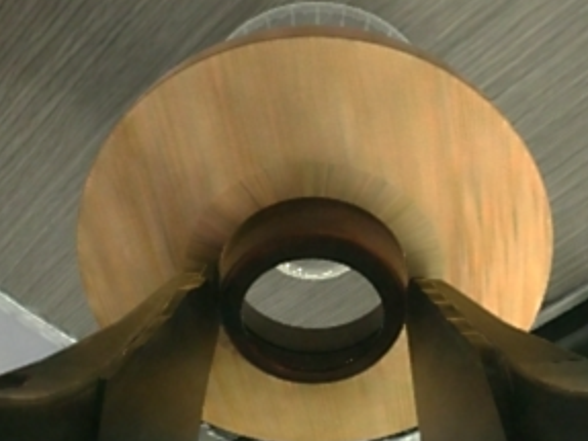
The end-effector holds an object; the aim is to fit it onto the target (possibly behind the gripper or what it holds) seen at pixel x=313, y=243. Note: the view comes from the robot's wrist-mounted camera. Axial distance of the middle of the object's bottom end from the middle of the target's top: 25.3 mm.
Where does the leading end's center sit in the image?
[314, 256]

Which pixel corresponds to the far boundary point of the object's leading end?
[308, 417]

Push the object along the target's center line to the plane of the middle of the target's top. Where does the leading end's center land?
[315, 196]

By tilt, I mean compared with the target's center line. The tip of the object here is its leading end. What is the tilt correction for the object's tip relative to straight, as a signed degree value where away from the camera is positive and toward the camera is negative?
-12°

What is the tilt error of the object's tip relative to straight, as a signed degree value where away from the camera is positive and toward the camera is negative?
+12°

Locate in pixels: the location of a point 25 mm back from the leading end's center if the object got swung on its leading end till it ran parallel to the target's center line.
[311, 330]

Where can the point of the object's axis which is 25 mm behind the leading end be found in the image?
[312, 313]

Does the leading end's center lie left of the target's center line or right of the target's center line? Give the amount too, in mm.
Right, 0.3 mm

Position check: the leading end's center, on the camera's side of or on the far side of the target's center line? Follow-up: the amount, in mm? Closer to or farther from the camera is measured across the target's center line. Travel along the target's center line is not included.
Camera's side, 18.8 mm

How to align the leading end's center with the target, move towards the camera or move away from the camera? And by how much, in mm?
Away, 18.8 mm

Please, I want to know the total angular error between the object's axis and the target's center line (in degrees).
12°
